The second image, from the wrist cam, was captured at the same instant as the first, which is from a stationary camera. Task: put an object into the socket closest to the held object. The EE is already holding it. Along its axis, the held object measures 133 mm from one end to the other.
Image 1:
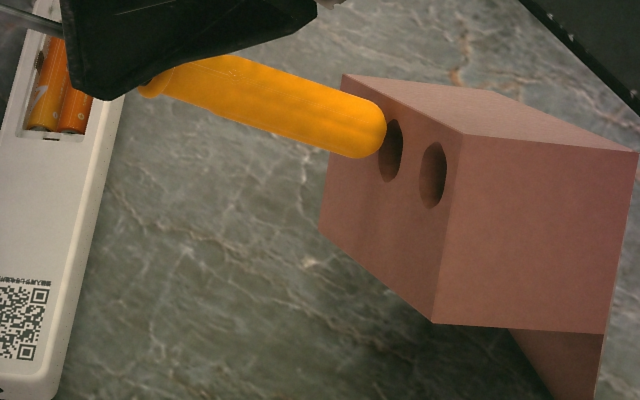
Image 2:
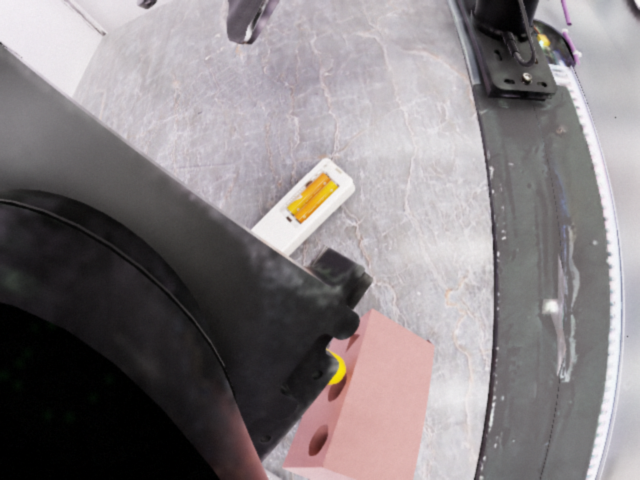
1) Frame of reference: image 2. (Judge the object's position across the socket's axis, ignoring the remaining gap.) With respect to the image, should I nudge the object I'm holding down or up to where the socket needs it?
down

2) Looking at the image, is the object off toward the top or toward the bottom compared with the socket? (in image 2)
It's off toward the top of the image.

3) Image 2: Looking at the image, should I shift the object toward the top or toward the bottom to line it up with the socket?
Shift it toward the bottom of the image.

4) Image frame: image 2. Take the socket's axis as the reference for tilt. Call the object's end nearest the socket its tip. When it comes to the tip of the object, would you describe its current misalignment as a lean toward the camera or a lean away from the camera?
Away

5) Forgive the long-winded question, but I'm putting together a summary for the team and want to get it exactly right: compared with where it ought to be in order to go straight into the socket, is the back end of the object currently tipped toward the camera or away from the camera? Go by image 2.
Toward

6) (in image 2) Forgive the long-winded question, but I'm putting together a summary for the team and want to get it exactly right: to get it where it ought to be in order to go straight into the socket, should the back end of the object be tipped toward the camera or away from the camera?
Away
